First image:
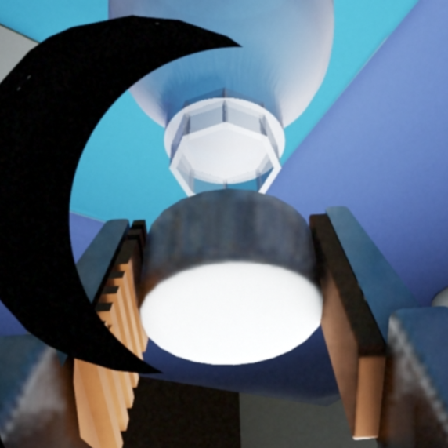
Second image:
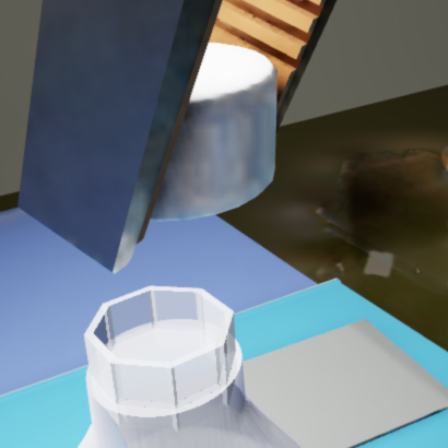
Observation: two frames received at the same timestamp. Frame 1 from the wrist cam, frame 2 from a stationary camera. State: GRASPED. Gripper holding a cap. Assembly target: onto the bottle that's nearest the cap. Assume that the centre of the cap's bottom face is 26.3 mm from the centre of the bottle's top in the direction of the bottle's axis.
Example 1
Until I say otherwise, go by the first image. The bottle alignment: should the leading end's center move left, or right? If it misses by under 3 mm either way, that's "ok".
ok

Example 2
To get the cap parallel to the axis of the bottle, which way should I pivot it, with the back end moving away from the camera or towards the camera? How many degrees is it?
3.5° away

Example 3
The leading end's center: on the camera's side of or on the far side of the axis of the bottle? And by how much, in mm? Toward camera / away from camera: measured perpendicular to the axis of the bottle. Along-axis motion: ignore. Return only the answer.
5.2 mm to the camera's side

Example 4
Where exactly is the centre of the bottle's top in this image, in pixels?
(226, 168)

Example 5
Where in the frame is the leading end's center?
(230, 247)

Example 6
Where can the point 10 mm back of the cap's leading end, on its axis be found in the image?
(231, 291)

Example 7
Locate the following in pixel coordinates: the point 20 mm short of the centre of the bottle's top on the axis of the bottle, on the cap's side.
(227, 238)

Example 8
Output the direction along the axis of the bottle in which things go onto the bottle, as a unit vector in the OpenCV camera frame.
[-0.07, -0.79, 0.61]

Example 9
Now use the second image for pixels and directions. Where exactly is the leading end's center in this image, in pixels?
(168, 177)

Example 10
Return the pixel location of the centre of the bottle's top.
(159, 322)

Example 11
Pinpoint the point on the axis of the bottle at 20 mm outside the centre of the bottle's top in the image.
(146, 210)

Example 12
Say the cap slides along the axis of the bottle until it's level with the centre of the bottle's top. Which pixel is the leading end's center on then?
(184, 332)

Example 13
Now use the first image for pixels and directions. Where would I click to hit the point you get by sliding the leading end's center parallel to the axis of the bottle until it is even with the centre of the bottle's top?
(227, 150)
